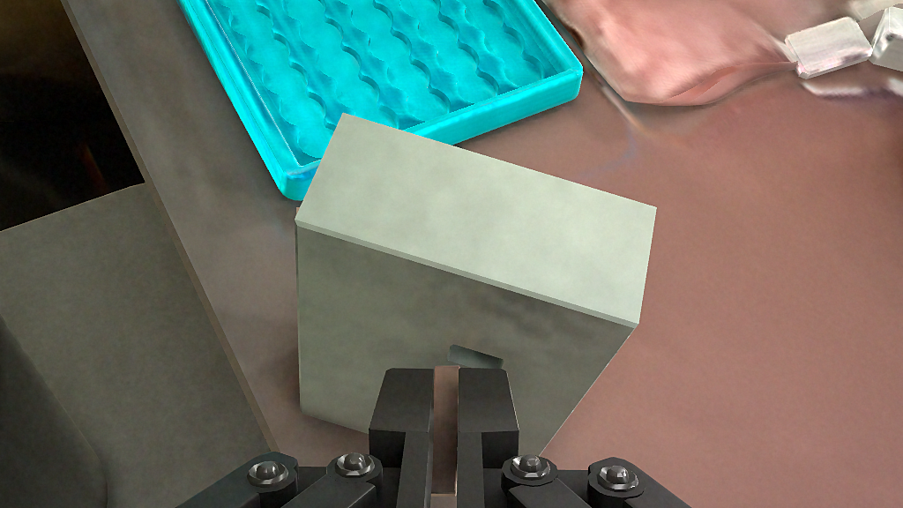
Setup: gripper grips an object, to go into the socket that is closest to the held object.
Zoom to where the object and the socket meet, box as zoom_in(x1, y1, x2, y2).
zoom_in(310, 238, 580, 508)
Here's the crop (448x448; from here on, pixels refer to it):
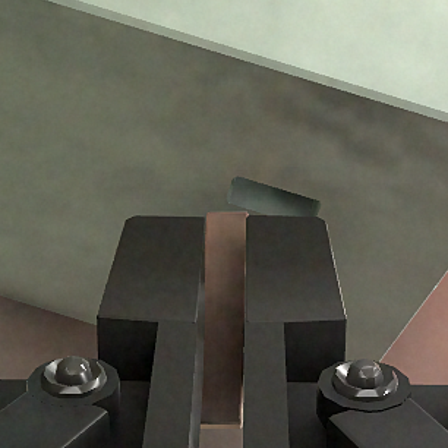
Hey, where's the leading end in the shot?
(228, 214)
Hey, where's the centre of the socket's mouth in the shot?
(273, 202)
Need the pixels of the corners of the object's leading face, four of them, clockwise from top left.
(206, 211), (248, 211), (249, 218), (207, 218)
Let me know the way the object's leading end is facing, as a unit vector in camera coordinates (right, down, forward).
[0.04, -0.81, 0.58]
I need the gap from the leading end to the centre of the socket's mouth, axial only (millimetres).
2.5 mm
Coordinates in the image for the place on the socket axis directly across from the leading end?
(267, 224)
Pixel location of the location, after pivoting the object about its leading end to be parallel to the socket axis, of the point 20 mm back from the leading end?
(172, 405)
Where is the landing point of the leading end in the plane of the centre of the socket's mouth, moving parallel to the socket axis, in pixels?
(234, 192)
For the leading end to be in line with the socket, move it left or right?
right
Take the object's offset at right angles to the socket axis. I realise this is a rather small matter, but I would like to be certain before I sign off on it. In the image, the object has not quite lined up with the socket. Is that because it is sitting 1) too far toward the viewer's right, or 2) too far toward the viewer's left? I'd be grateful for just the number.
2
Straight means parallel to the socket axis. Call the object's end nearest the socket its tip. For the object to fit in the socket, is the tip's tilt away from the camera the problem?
Yes
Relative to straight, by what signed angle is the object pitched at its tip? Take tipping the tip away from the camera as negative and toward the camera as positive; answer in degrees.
-3°
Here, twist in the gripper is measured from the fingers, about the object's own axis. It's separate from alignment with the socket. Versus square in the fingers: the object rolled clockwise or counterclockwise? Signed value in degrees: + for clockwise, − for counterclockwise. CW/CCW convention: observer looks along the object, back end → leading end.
-5
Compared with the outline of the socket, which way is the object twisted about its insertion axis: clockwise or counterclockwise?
It's twisted counterclockwise.
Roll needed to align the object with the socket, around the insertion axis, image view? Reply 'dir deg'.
cw 13
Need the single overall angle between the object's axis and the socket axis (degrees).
13 degrees
